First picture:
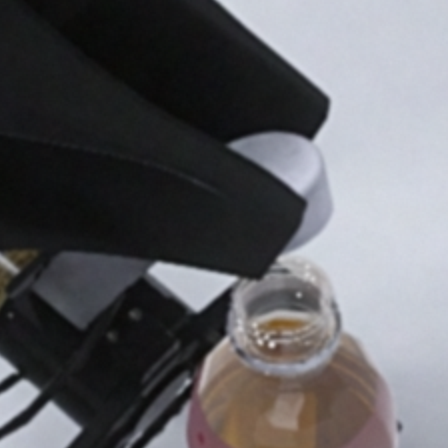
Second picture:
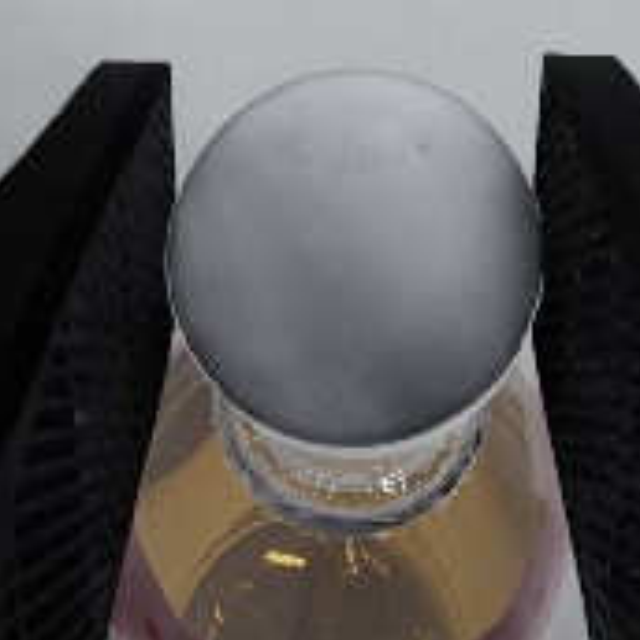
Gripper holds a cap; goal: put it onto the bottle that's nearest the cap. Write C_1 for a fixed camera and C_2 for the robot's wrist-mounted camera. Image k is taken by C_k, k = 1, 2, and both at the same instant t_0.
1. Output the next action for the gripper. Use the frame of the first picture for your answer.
Swing the cap's back end 10° right and 7° closer to the camera, pivoting on its lower end. Move the cap 2.6 mm right and 1.8 mm closer to the camera. Then slide it straight on.
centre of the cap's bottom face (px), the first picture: (267, 215)
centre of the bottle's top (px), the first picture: (283, 291)
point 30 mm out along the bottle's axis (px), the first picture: (278, 205)
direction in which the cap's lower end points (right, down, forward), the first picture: [0.27, 0.71, 0.65]
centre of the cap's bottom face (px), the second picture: (359, 274)
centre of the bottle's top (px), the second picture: (359, 341)
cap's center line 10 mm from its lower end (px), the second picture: (355, 250)
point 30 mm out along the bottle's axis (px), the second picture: (375, 221)
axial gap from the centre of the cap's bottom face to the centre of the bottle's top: 25.2 mm
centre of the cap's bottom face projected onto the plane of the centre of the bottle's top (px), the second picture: (347, 369)
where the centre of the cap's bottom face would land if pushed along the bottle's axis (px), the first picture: (273, 286)
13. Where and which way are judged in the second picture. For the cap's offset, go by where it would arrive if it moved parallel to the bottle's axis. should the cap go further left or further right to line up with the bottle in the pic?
further right
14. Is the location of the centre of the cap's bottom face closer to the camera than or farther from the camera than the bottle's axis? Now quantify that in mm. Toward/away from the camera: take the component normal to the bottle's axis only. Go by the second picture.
closer, 3.0 mm
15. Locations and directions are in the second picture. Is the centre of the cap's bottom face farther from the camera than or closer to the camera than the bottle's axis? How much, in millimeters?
closer, 3.0 mm
